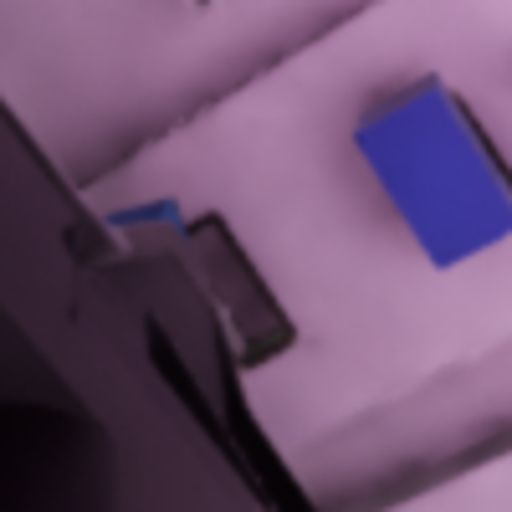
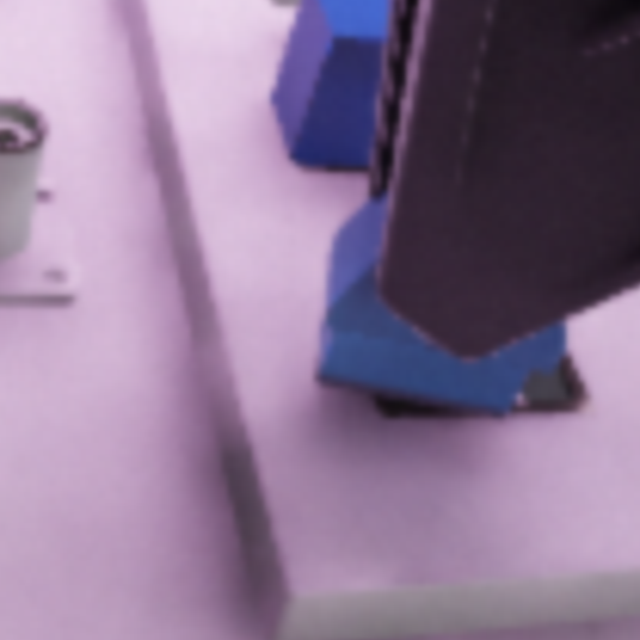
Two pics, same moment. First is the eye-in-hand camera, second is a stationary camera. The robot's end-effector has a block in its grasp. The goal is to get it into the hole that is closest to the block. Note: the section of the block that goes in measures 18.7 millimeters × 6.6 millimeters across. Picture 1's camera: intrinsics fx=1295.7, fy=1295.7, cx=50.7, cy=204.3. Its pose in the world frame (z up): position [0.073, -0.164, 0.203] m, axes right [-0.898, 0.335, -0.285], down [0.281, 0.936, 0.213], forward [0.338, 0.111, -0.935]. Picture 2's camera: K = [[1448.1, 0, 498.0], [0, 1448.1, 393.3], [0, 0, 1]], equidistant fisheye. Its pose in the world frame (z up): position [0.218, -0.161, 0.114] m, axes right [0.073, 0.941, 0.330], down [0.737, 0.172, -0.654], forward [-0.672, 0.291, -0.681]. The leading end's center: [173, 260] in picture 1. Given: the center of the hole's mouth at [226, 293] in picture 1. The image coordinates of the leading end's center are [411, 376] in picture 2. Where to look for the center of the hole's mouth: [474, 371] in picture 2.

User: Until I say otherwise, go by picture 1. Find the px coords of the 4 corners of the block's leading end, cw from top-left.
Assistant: [134, 207], [175, 195], [213, 313], [172, 323]
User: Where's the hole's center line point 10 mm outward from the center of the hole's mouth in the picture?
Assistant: [215, 312]
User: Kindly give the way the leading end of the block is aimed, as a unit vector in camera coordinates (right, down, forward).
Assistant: [0.30, -0.22, 0.93]
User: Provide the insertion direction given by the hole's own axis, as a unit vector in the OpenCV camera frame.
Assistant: [0.29, -0.21, 0.93]
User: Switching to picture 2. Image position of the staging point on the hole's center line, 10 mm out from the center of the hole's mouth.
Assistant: [507, 301]
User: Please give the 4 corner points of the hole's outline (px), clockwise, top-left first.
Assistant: [367, 339], [550, 339], [577, 402], [389, 405]
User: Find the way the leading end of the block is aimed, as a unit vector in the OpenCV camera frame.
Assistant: [-0.33, 0.64, 0.69]
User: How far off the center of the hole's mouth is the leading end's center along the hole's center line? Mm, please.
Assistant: 3.0 mm
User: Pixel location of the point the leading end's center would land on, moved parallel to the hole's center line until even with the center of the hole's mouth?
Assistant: [402, 396]
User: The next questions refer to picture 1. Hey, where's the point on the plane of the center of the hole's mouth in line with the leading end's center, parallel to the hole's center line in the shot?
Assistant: [177, 255]
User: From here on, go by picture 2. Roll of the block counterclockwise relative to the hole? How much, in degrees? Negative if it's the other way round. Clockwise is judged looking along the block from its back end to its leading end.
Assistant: -15.4
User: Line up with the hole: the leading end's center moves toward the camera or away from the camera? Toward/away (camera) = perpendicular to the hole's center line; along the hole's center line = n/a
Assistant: Away
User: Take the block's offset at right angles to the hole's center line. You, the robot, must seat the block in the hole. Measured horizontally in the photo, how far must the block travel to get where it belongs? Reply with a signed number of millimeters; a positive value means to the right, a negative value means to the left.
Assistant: +5.3 mm
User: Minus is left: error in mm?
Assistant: -5.3 mm
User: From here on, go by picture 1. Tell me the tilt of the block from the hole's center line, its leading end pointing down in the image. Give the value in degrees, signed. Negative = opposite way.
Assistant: -0.2
